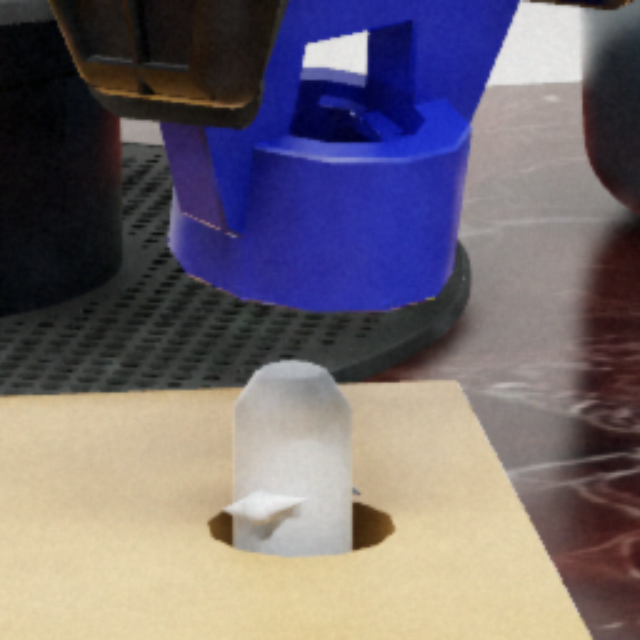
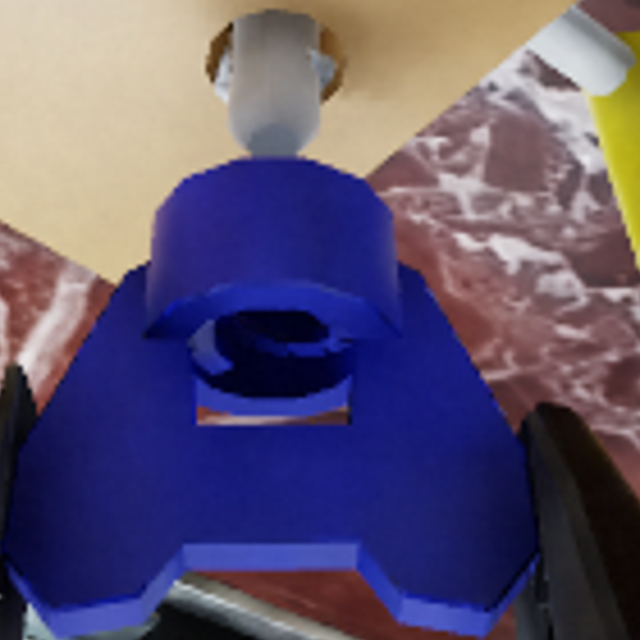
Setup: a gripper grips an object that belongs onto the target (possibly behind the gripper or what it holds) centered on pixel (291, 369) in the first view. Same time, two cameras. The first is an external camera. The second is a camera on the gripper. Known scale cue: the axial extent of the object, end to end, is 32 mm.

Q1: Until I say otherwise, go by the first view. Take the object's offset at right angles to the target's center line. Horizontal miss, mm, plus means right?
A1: 1 mm
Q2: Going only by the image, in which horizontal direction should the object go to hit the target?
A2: Leftward
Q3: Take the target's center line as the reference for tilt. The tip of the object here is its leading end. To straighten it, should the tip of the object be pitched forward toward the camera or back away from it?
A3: The tip should be pitched forward toward the camera.
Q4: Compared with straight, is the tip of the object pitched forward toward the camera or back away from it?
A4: The tip is pitched back away from the camera.
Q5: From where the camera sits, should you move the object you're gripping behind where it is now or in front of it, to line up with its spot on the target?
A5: Behind
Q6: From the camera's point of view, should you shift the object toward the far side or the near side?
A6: The far side
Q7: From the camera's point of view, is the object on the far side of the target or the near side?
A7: The near side
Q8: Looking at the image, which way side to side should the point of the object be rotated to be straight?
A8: Right
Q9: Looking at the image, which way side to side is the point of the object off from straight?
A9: Left
